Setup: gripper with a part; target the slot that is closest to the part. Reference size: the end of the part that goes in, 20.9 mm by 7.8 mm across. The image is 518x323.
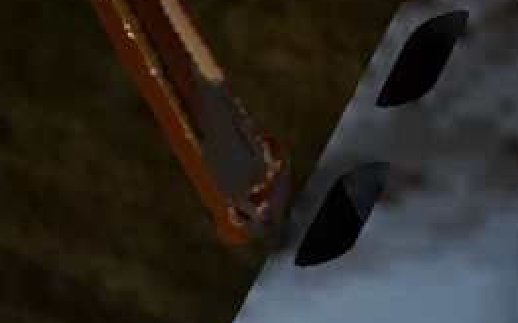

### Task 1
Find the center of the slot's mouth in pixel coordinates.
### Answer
(343, 213)
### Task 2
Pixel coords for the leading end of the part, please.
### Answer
(265, 213)
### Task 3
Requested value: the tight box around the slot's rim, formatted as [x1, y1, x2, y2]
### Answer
[294, 160, 392, 267]
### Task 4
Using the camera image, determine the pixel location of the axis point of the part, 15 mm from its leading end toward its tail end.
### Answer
(210, 119)
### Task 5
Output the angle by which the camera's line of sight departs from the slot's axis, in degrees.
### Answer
65 deg
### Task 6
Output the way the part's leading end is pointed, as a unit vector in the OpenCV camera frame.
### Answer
[0.44, 0.78, 0.44]
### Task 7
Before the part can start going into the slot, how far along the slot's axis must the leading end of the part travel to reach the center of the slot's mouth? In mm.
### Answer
1.8 mm
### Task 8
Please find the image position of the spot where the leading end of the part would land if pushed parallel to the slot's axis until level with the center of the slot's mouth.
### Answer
(271, 224)
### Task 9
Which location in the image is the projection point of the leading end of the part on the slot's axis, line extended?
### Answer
(337, 201)
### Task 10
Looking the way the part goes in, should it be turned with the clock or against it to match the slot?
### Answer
With it
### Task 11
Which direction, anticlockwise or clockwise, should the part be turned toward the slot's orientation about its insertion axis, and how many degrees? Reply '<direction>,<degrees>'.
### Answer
clockwise,12
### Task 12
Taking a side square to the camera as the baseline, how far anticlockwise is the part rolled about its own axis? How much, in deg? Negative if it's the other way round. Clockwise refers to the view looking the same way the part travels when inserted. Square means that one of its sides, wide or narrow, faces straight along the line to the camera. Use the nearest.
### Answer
-21
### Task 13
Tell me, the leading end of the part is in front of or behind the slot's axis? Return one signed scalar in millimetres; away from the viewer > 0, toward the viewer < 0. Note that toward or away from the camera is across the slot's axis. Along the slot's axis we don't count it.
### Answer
8.0
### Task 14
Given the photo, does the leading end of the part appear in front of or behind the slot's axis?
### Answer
behind
